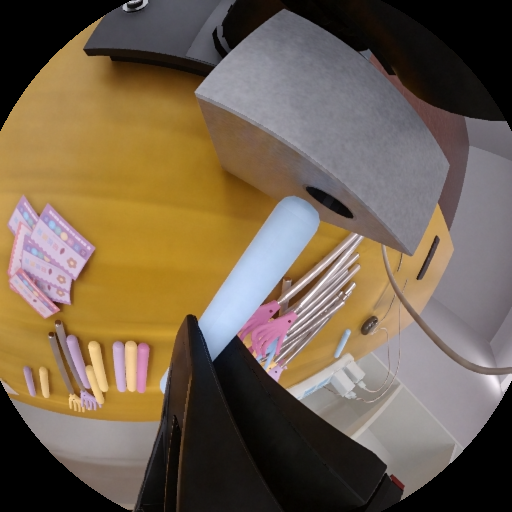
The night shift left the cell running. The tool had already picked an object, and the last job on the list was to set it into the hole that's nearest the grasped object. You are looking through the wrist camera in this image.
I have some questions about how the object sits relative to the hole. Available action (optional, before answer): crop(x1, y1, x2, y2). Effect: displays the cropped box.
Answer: crop(190, 90, 450, 350)
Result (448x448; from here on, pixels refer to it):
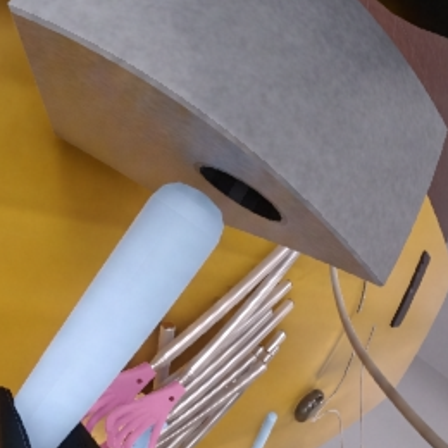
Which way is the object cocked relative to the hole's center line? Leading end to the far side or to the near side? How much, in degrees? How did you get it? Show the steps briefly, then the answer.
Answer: Leading end at (202, 194)
50 mm back along its center line: (47, 408)
If it were straight, that would be at (57, 420)
The difference has a component of 3.5 px to the far side
At about 2.86 px/mm, that's 3.5 / 2.86 = 1.2 mm
Its back end leans asin(1.2 / 50) = 1° that way, so its leading end points to the near side
So: Near side, 1°
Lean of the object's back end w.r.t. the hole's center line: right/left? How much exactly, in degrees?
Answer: Left, 4°
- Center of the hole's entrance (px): (240, 194)
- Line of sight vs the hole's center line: 77°
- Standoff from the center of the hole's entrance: 3.6 mm
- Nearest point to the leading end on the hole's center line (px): (229, 212)
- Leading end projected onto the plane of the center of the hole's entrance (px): (213, 175)
